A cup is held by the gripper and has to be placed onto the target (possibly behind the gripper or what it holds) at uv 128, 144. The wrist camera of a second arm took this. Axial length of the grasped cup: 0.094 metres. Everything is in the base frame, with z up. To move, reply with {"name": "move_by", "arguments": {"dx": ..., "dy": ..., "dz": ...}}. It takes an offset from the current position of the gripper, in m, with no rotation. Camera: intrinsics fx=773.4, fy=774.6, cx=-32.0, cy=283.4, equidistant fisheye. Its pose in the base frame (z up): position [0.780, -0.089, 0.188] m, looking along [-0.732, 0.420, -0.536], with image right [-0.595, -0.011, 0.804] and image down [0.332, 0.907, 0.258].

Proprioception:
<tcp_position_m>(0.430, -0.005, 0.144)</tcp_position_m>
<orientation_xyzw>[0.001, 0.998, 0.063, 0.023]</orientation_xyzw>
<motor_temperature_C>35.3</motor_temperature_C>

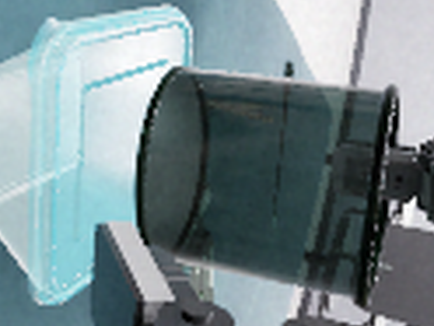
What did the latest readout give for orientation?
[0.001, 0.998, 0.063, 0.023]

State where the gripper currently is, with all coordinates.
(0.430, -0.005, 0.144)
